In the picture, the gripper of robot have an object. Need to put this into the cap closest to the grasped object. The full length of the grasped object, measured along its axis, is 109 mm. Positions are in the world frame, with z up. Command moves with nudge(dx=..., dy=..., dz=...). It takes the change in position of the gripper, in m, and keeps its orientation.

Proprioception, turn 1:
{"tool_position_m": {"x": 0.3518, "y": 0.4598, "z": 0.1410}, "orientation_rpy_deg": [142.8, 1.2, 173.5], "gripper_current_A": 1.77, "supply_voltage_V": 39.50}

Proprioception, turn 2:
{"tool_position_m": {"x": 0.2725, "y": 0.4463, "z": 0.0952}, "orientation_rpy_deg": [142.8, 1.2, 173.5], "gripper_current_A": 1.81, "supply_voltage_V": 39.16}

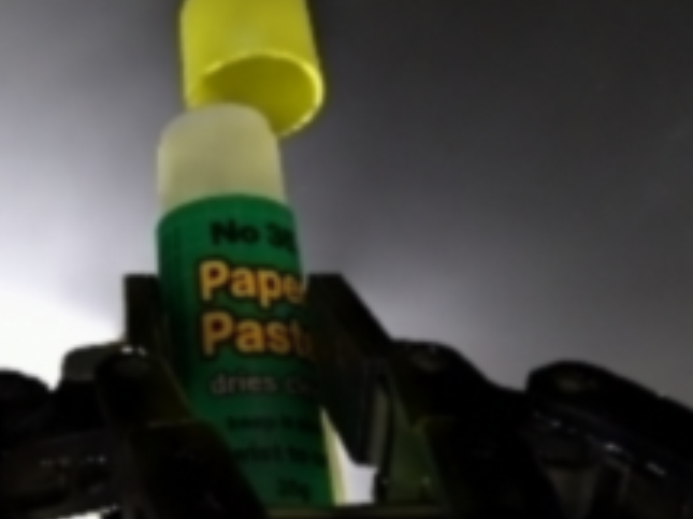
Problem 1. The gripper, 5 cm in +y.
nudge(dx=0.0000, dy=0.0500, dz=0.0000)

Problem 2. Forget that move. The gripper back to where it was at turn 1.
nudge(dx=0.0793, dy=0.0135, dz=0.0458)

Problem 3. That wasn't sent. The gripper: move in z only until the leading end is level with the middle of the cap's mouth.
nudge(dx=0.0000, dy=0.0000, dz=-0.0032)

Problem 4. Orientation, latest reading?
[142.8, 1.2, 173.5]
